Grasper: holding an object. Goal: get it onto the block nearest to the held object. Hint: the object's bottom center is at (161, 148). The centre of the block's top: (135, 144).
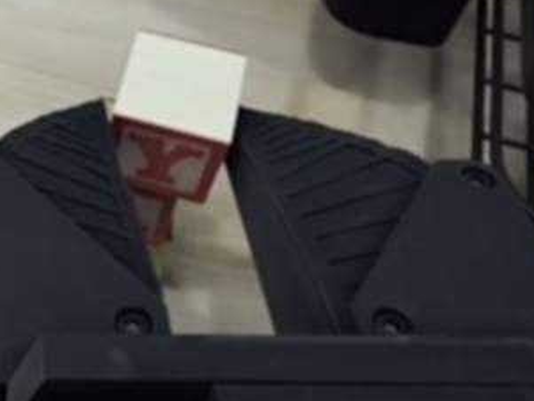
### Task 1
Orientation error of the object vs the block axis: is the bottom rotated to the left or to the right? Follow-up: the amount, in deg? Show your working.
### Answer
Bottom at (161, 148)
20 mm back along its center line: (175, 105)
If it were straight, that would be at (173, 104)
The difference has a component of 1.7 px to the right
At about 3.88 px/mm, that's 1.7 / 3.88 = 0.4 mm
Its top leans asin(0.4 / 20) = 1° that way, so its bottom points to the left
Final answer: left, 1°
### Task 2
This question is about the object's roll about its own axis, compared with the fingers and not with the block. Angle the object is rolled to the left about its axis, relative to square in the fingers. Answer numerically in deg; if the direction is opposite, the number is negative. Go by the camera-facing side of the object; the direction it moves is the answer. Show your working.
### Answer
Across its bottom, its midline runs from (111, 134) to (212, 161)
Square in the fingers, that would run from (110, 147) to (212, 148)
So it's rolled about 18° to the left
Final answer: 18
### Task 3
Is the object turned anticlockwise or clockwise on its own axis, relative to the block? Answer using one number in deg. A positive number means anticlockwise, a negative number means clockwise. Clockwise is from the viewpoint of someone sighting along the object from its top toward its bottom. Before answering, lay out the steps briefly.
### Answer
Across its bottom, its midline runs from (111, 134) to (212, 161)
Matched to the block, that would run from (111, 136) to (212, 159)
So it's rolled about 2° clockwise
Final answer: -2
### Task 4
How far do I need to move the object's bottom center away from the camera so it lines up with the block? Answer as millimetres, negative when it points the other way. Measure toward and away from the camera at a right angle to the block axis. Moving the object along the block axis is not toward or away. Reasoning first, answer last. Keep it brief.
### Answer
Bottom at (161, 148), block at (135, 144)
Gap along the axis ≈ 4.2 mm
Pushed straight on, it lands at (159, 156)
Its miss has a component of 5.7 px nearer to the camera
Scale that way ≈ 2.8 px/mm
Offset = 5.7 / 2.8 = 2.0 mm
Final answer: 2.0
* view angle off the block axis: 36°
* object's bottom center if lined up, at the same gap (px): (137, 136)
